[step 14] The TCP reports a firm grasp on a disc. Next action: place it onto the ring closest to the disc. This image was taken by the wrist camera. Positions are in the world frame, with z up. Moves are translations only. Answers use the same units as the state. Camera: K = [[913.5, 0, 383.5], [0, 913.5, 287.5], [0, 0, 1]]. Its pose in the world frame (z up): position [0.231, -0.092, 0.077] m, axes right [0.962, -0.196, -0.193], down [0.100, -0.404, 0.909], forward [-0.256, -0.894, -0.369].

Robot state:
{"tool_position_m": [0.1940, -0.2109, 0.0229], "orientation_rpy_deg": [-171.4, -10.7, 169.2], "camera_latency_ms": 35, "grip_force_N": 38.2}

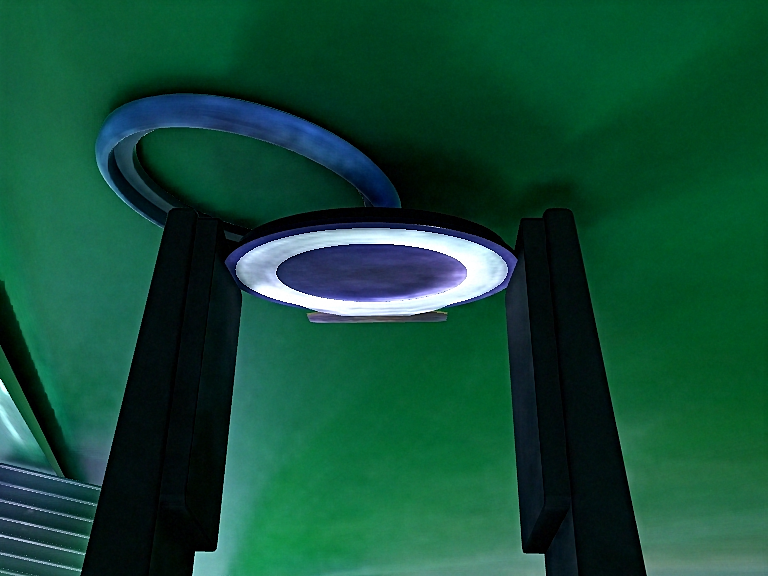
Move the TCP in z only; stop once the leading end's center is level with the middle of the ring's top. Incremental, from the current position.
[0.0000, 0.0000, -0.0074]

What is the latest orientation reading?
[-171.4, -10.7, 169.2]

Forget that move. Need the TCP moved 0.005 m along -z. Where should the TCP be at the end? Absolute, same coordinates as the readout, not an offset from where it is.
[0.1940, -0.2109, 0.0179]
